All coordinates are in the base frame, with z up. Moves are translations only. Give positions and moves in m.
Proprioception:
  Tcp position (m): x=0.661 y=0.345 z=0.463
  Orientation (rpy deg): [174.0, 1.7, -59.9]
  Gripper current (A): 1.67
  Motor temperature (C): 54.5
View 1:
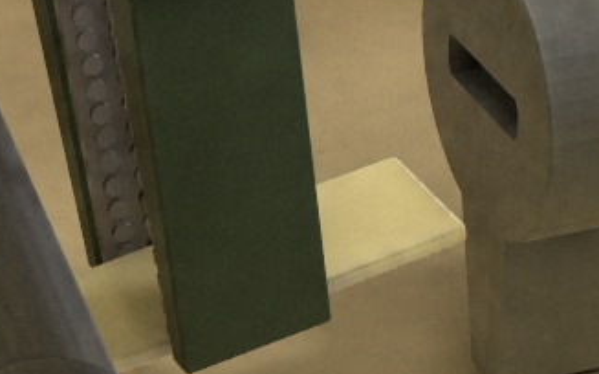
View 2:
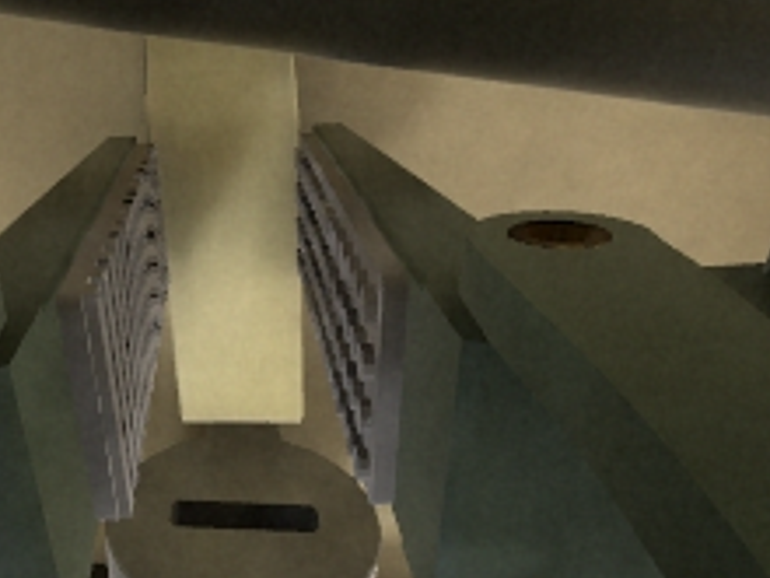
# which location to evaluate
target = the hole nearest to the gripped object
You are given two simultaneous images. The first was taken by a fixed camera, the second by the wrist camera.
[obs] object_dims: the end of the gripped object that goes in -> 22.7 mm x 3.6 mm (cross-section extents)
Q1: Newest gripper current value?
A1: 1.67 A
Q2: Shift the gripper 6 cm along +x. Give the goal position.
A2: x=0.721 y=0.345 z=0.463
